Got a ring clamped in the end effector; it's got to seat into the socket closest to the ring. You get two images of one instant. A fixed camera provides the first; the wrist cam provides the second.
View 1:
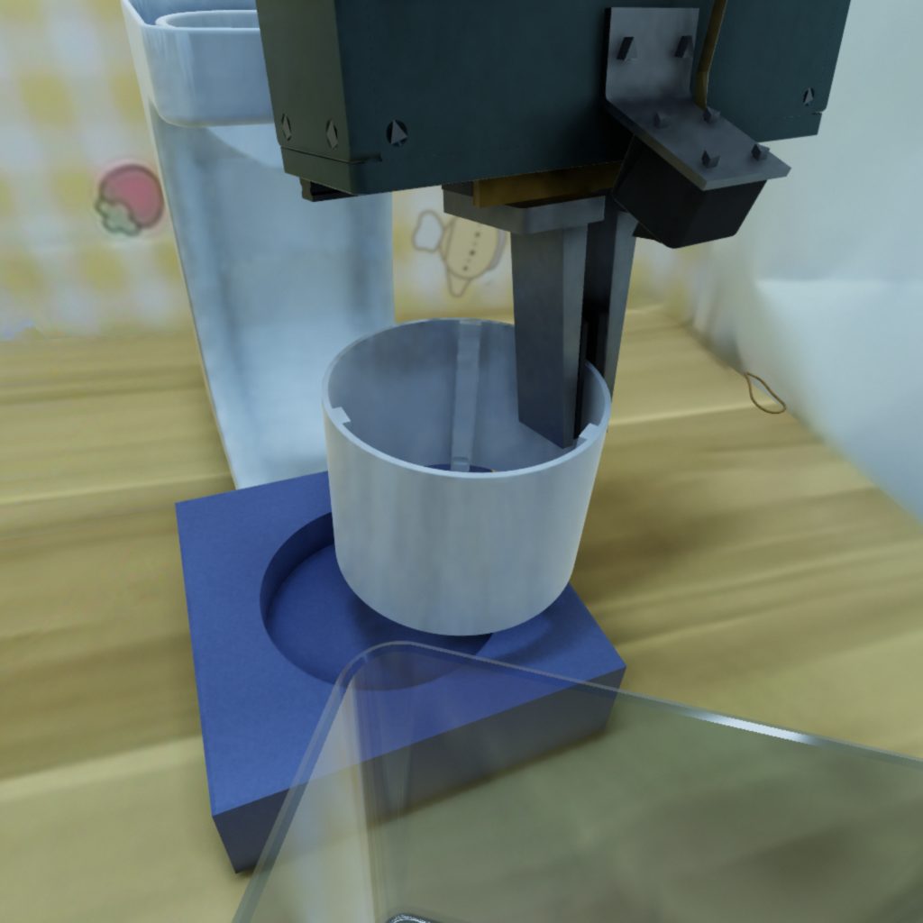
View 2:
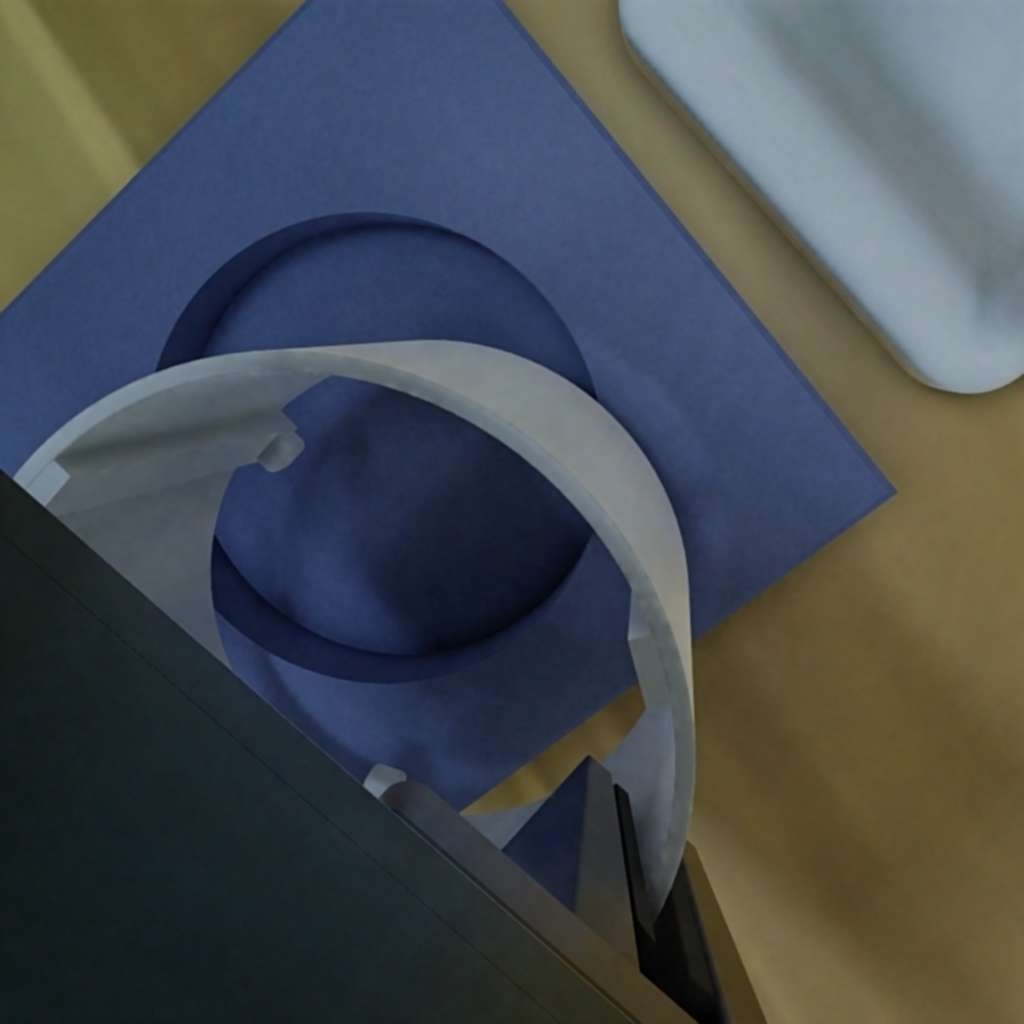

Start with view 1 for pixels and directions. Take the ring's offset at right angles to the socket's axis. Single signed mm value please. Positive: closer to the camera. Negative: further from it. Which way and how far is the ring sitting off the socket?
-7.9
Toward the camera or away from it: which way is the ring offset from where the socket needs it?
Away
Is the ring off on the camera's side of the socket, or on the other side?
the other side
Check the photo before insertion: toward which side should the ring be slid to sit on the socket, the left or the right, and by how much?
The left, 24.5 mm
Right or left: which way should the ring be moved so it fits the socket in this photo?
left
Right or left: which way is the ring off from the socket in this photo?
It's off to the right.
